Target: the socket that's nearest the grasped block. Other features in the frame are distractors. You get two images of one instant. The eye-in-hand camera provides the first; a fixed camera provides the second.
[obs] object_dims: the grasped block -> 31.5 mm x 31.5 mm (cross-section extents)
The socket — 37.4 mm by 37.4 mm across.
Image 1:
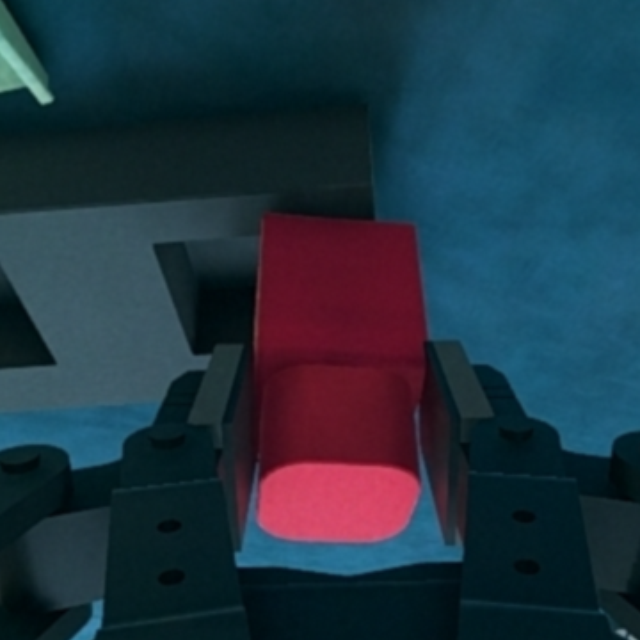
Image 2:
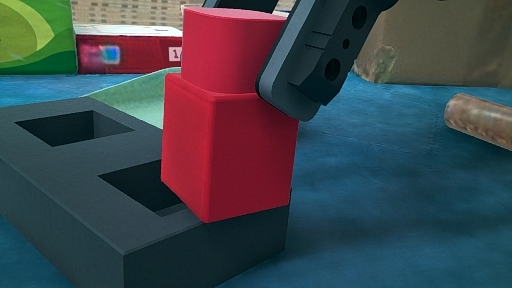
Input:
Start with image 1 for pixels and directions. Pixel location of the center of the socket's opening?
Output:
(255, 298)

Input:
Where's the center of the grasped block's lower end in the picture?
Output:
(331, 271)

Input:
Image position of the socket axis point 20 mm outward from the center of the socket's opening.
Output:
(251, 368)

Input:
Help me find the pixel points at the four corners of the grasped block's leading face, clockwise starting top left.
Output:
(263, 209), (417, 223), (390, 324), (255, 315)

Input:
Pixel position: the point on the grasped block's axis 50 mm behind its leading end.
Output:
(336, 468)

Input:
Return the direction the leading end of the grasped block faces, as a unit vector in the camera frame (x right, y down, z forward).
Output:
[-0.03, -0.80, 0.60]

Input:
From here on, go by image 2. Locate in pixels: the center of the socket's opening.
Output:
(174, 180)

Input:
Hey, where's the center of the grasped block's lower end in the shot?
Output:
(223, 192)

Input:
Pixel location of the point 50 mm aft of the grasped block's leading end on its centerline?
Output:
(235, 40)

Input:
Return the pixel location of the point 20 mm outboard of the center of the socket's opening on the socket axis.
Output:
(175, 125)

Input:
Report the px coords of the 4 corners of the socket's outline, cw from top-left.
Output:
(96, 175), (183, 153), (250, 185), (161, 217)

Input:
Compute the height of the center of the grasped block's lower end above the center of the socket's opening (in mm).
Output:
0.3 mm

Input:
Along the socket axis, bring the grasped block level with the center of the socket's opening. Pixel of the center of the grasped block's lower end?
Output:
(223, 193)

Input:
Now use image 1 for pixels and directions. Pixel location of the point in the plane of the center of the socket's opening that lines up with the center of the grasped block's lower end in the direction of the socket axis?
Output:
(331, 270)

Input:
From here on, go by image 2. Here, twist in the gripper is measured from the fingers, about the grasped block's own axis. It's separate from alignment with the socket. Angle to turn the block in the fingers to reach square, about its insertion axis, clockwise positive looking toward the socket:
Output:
-8°

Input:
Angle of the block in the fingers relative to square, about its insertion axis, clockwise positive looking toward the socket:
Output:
+8°

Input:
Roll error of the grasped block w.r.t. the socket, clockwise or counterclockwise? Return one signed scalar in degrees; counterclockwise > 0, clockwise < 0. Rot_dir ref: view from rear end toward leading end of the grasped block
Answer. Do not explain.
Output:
-13

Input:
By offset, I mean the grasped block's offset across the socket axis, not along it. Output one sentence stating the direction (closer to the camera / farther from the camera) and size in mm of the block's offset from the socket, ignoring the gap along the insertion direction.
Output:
The block is 9.0 mm closer to the camera.

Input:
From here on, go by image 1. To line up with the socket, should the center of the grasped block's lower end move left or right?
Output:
Left
